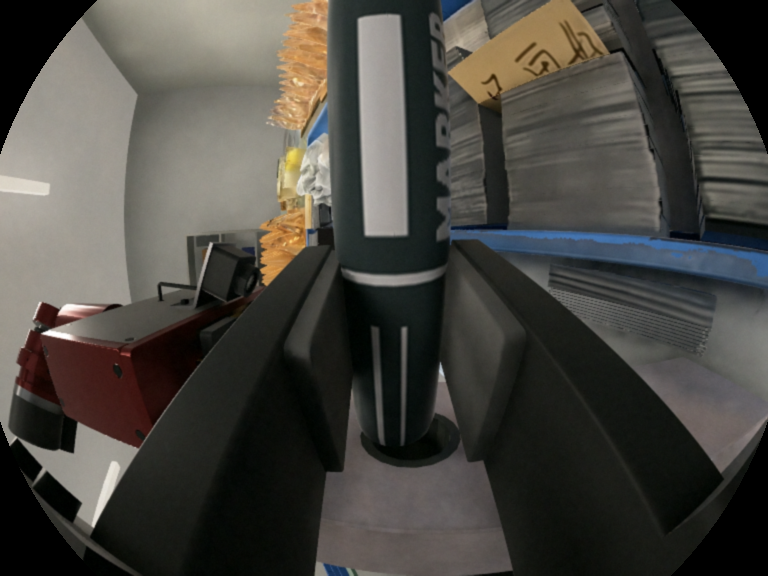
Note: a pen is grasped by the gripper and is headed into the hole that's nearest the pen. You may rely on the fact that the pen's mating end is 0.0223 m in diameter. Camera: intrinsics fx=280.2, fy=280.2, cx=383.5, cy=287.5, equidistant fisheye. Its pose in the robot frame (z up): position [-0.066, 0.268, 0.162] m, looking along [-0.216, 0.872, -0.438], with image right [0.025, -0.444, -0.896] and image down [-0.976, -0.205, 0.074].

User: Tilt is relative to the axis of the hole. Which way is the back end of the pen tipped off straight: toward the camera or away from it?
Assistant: The back end is tipped toward the camera.
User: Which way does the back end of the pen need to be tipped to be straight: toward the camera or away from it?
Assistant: The back end needs to be tipped away from the camera.
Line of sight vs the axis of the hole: 53°
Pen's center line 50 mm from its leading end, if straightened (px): (392,241)
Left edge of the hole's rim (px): (370,434)
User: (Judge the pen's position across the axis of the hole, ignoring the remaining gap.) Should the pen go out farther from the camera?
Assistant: No
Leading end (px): (394,418)
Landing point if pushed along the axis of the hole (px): (395,431)
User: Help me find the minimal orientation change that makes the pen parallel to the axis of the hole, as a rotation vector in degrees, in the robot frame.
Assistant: [-1, 7, 13]
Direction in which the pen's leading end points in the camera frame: [0.03, 0.93, 0.37]
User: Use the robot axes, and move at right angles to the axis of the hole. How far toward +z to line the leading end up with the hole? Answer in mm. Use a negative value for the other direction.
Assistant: -3
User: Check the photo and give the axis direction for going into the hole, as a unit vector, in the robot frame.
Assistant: [-0.99, -0.10, 0.00]
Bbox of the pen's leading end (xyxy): [358, 394, 431, 447]
